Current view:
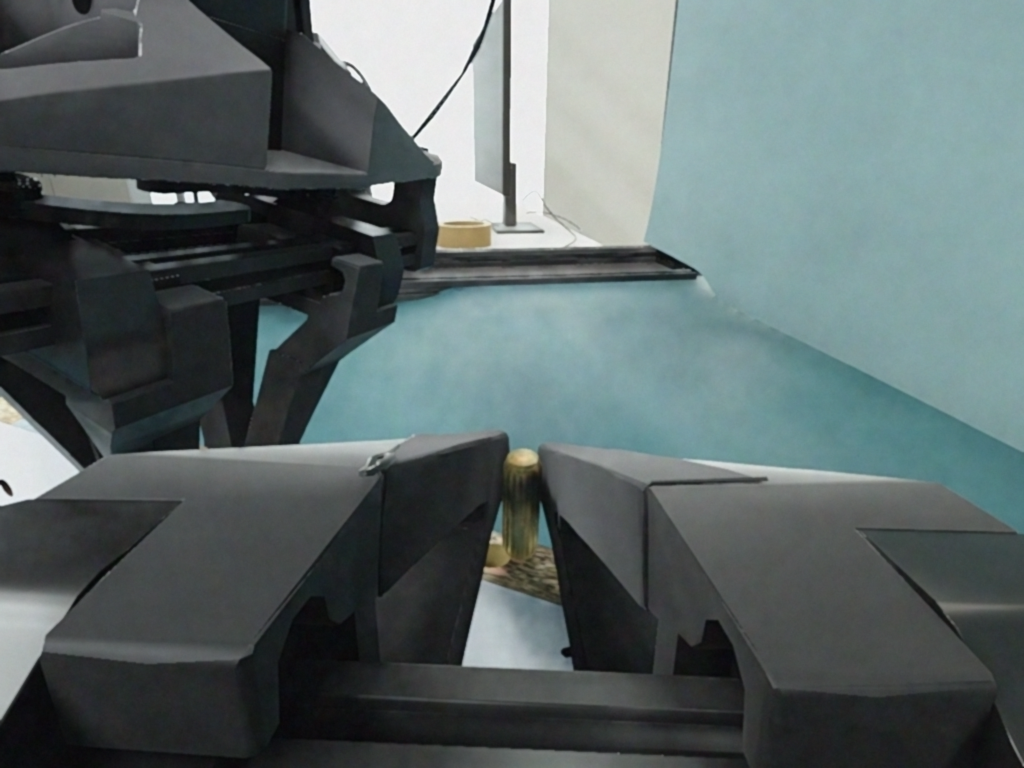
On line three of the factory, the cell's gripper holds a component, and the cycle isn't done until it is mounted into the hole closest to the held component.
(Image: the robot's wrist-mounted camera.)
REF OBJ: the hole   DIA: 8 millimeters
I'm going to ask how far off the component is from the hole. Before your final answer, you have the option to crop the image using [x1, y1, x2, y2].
[420, 410, 640, 630]
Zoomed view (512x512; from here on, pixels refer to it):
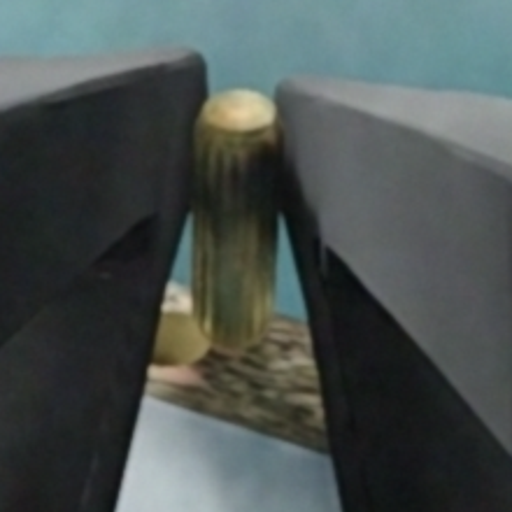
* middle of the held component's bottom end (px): (231, 328)
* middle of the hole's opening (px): (167, 339)
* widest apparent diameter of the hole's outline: 86 px
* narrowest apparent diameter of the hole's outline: 56 px
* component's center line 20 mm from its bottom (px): (237, 154)
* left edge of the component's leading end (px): (193, 328)
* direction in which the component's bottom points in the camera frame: [-0.02, 0.89, 0.46]
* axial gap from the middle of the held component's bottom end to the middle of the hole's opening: 0.0015 m
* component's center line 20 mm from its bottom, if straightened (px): (235, 142)
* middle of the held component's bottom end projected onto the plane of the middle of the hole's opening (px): (231, 341)

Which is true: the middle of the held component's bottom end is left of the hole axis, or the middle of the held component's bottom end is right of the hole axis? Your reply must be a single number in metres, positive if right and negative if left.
0.0060

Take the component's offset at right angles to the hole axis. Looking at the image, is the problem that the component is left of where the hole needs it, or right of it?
It's right of it.

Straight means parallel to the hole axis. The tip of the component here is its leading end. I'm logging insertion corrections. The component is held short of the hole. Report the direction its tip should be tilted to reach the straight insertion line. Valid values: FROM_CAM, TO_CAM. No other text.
TO_CAM

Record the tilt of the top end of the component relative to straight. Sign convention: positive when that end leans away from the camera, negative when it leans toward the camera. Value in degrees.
-5°

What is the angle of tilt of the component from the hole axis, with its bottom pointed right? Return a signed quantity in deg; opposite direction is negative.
-1
